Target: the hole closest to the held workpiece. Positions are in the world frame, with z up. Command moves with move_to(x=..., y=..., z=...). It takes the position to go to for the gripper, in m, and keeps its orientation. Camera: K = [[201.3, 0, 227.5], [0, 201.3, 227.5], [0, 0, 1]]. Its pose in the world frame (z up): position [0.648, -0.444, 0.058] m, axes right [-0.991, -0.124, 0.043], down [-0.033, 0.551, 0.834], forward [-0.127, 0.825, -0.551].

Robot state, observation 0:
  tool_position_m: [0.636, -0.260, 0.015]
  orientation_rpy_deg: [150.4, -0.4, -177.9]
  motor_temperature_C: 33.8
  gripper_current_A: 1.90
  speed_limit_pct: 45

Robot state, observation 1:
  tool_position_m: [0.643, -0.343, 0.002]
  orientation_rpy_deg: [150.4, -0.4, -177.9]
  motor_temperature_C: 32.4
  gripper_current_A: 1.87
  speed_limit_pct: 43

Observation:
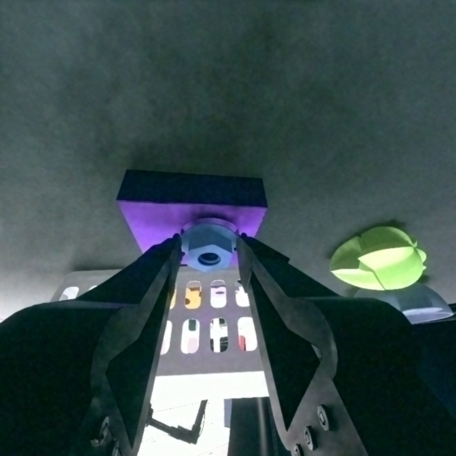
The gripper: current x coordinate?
0.643

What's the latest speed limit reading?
43%
